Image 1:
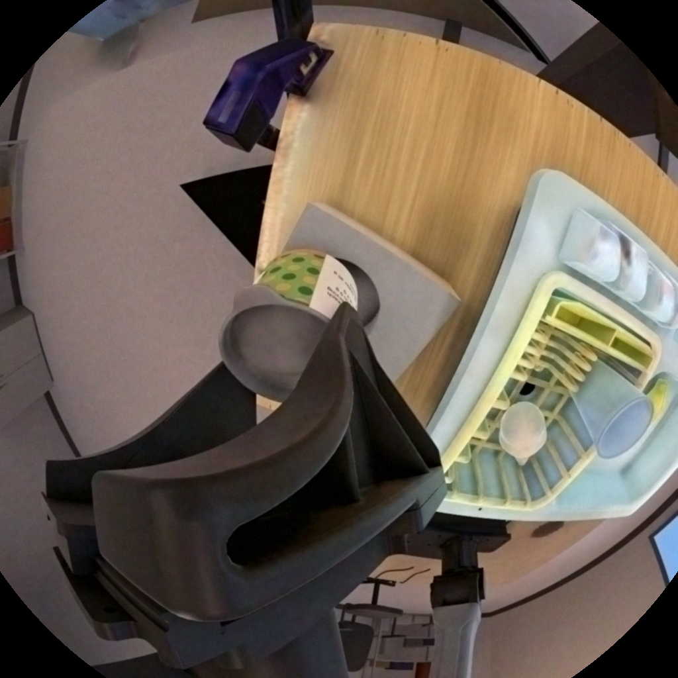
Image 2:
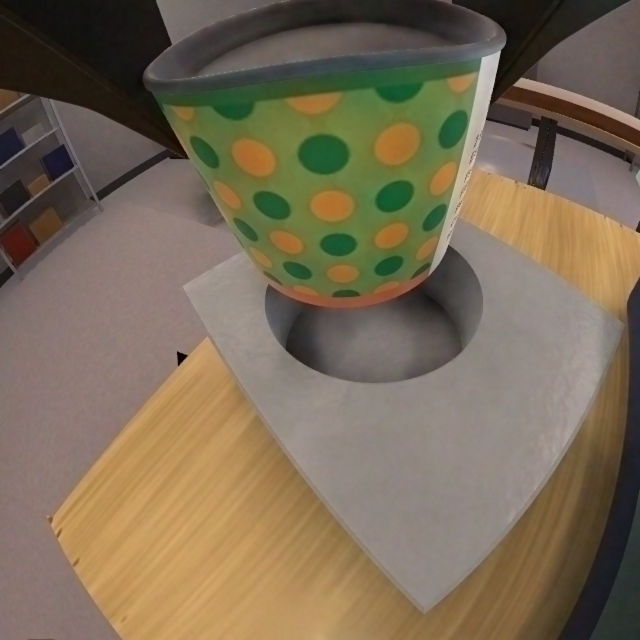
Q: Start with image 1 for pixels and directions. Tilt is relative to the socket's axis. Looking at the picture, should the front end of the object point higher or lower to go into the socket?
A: lower

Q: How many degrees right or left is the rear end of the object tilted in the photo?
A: 5° right.

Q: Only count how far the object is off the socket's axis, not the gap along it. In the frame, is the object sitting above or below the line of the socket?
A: Above

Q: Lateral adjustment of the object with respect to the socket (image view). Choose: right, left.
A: Right

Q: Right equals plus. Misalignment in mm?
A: -11 mm

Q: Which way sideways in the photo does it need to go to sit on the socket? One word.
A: right
